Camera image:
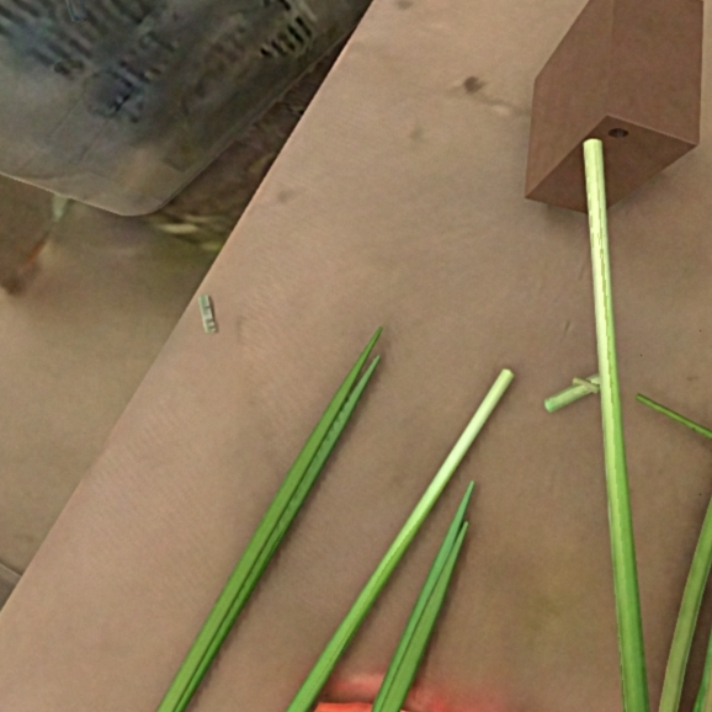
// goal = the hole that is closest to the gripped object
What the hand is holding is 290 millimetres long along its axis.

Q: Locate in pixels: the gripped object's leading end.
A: (592, 139)

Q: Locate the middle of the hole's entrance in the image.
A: (618, 133)

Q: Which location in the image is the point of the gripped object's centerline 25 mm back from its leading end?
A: (598, 230)

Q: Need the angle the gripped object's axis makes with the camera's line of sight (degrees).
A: 67.6 deg

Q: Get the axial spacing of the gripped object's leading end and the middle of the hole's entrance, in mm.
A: 5 mm

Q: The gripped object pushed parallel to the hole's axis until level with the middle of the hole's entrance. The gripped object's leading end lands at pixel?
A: (593, 121)

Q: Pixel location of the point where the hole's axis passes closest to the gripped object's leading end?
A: (617, 150)

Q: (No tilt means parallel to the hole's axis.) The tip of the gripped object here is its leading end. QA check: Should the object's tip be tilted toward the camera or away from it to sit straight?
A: The tip should be tilted 6.1° away from the camera.

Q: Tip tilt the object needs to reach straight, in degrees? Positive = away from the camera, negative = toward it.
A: +6.1°

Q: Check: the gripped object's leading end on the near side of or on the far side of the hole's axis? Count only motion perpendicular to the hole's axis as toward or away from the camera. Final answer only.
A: Near side

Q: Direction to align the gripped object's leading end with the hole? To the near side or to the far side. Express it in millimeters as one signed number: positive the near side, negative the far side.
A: -5

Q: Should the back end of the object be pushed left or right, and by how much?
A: Left, 7.6°

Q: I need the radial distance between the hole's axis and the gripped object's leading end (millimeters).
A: 9 mm
